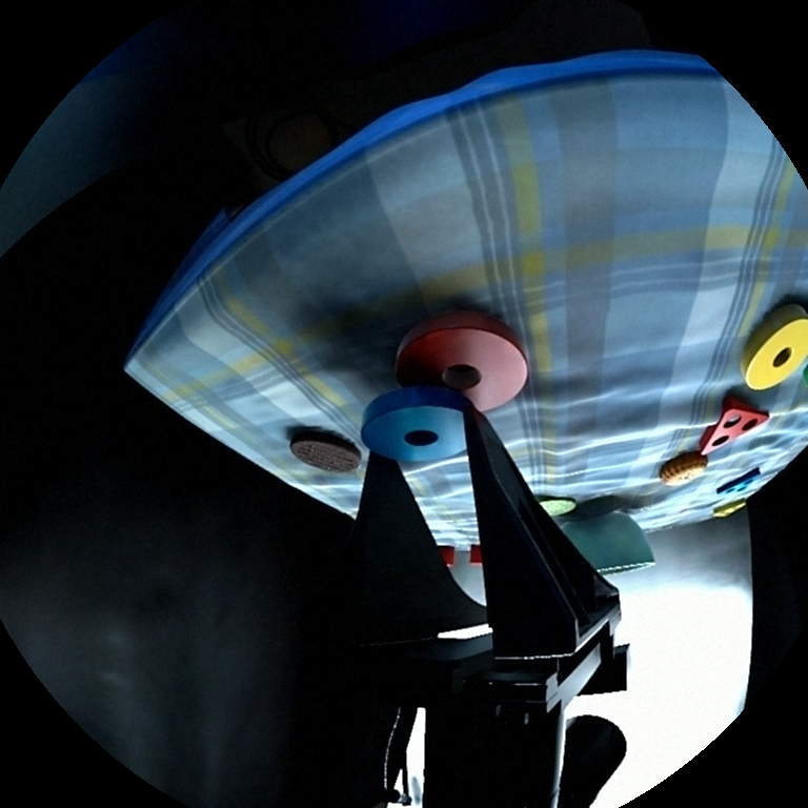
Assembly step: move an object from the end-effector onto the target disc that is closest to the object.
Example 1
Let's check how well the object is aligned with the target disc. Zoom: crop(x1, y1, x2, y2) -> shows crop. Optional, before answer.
crop(290, 150, 660, 520)
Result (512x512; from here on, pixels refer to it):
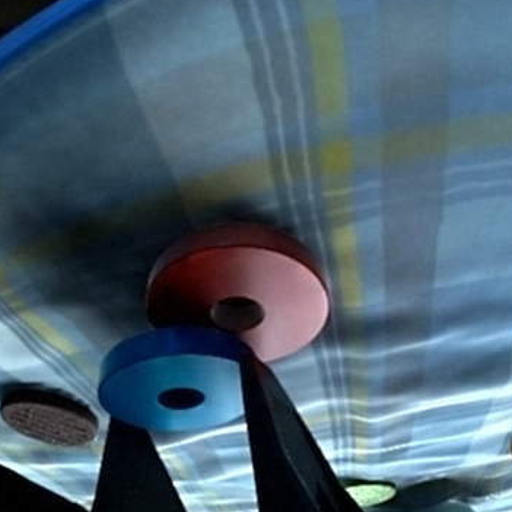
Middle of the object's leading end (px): (179, 373)
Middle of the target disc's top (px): (237, 314)
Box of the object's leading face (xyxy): [98, 325, 258, 408]
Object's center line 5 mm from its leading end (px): (180, 389)
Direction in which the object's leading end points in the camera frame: [-0.02, -0.83, 0.55]
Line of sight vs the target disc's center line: 50 degrees
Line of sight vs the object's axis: 59 degrees
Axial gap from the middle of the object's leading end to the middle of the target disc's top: 4.0 mm
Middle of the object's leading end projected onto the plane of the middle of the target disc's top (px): (180, 361)
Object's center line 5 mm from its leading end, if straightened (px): (177, 388)
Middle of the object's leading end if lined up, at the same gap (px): (237, 327)

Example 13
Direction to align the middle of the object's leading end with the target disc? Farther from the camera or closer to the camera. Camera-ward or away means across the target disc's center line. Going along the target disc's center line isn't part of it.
Closer

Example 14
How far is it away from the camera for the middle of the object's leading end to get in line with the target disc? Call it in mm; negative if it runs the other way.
-22.4

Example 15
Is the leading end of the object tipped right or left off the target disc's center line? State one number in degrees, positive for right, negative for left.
-8
